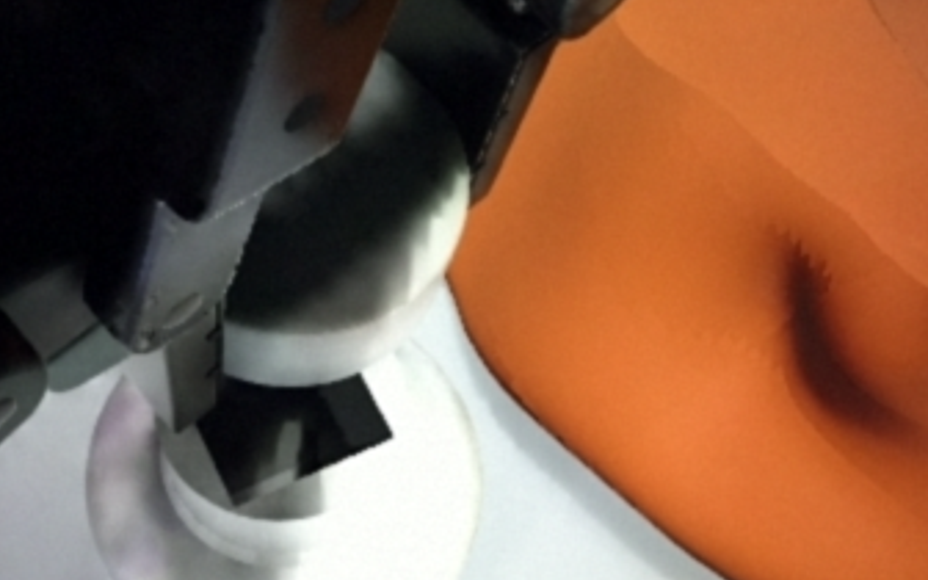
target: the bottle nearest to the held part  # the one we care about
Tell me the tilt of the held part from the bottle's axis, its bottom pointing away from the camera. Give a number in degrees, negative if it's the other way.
5

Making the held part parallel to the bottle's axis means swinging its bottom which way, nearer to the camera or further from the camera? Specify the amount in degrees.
5 deg nearer
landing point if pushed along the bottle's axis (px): (287, 265)
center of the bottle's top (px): (280, 400)
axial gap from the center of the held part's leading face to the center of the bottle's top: 7 mm
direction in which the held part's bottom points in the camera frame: [-0.09, 0.32, 0.94]
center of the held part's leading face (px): (286, 236)
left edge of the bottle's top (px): (151, 406)

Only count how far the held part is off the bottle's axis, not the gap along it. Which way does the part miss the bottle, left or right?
right
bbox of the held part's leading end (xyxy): [125, 98, 445, 386]

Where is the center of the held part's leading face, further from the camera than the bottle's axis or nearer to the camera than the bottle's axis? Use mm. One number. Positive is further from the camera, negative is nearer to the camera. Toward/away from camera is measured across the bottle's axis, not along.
19
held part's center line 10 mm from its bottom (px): (292, 195)
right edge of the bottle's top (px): (408, 395)

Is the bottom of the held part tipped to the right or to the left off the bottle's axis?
left

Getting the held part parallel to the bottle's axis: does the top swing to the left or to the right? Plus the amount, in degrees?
4 deg left
